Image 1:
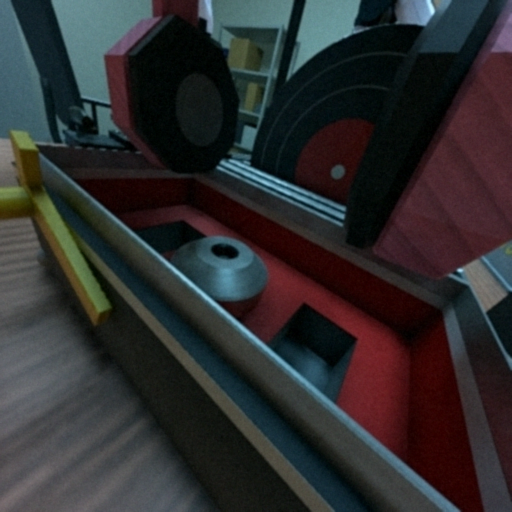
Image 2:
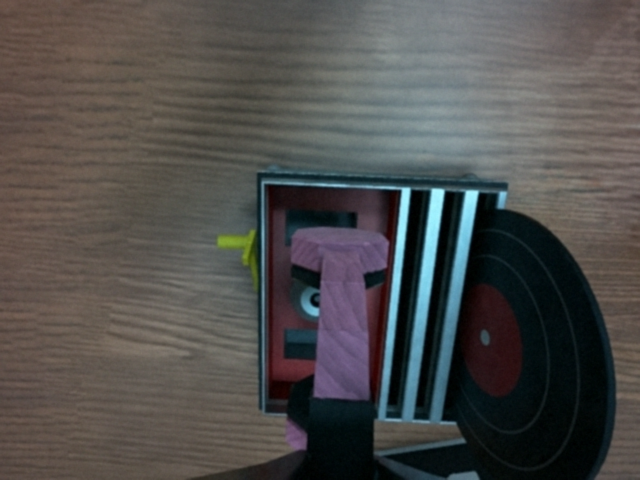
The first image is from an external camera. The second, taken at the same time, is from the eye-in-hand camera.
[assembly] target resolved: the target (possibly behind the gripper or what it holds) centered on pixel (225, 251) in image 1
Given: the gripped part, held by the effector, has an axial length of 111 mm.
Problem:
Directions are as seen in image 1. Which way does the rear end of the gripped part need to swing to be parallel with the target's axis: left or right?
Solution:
right
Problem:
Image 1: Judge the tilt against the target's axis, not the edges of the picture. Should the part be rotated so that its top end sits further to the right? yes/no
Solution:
yes
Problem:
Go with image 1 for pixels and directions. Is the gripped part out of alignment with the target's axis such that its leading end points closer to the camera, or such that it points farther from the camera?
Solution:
closer
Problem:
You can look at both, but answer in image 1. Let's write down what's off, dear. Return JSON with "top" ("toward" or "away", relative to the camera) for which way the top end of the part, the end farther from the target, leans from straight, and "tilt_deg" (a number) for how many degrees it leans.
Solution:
{"top": "away", "tilt_deg": 2}
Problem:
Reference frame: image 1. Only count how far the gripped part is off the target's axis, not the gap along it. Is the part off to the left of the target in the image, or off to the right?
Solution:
It's off to the right.
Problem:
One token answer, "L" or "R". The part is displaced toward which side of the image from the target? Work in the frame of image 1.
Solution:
R
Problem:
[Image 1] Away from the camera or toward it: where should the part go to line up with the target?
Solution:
Toward it
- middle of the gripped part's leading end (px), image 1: (258, 197)
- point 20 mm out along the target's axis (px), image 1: (235, 200)
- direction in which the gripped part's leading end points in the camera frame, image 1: [-0.19, 0.85, 0.50]
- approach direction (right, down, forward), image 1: [-0.25, 0.81, 0.52]
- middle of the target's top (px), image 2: (318, 300)
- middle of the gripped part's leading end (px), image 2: (333, 320)
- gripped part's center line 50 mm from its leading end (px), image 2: (334, 369)
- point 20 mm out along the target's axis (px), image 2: (316, 315)
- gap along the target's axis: 21 mm
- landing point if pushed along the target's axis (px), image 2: (333, 304)
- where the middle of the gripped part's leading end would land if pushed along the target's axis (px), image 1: (245, 246)
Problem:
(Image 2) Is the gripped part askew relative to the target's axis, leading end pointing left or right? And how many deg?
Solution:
right, 1°
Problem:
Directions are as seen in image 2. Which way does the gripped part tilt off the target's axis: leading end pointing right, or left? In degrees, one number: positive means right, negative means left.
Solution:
1
